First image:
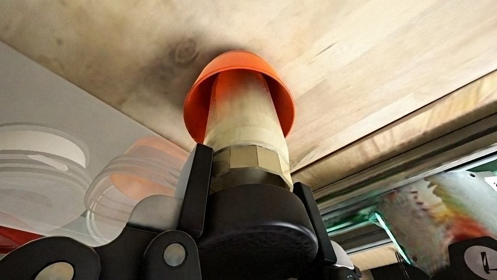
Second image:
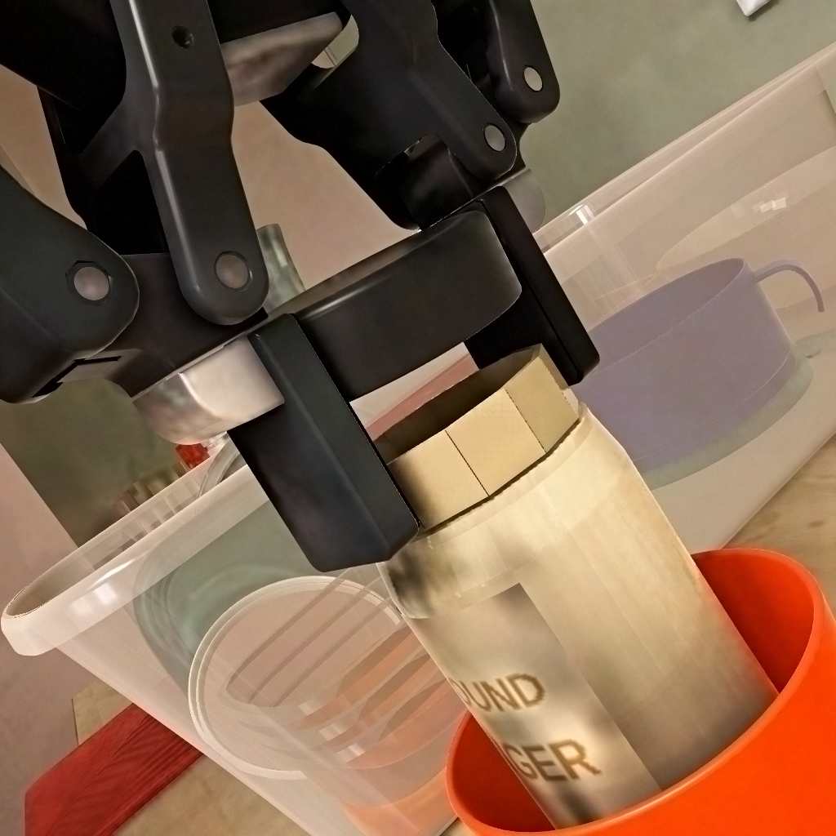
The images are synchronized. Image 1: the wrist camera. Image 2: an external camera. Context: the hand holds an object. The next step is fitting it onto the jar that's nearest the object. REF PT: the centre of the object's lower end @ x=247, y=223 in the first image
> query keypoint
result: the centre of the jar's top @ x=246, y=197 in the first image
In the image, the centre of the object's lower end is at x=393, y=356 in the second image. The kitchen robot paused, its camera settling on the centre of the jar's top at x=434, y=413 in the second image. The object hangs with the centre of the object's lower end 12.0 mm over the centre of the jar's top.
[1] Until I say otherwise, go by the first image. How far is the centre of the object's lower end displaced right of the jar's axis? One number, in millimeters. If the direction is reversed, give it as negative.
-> -0.3
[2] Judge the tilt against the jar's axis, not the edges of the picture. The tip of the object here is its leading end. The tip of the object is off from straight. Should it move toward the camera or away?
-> toward
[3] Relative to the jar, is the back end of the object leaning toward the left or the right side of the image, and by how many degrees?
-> Toward the right side, 3 degrees
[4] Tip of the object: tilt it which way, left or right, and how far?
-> 3° to the right
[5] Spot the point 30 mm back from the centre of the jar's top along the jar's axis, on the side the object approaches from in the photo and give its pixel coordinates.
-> x=250, y=274
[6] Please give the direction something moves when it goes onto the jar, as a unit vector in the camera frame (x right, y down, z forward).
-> [-0.05, -0.66, 0.75]
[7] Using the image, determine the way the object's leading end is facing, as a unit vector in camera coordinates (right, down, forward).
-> [-0.10, -0.57, 0.82]
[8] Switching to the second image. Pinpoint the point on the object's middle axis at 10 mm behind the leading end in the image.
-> x=364, y=303
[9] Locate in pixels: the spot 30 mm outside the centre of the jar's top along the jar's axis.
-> x=334, y=264
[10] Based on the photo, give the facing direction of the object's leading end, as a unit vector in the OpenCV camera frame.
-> [0.47, 0.86, 0.21]
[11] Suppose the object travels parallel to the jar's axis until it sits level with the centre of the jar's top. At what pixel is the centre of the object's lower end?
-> x=432, y=414
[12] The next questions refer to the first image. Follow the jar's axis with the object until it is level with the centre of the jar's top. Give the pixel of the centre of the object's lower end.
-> x=246, y=198
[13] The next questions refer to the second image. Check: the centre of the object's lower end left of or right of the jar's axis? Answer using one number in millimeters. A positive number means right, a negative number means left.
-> -0.4
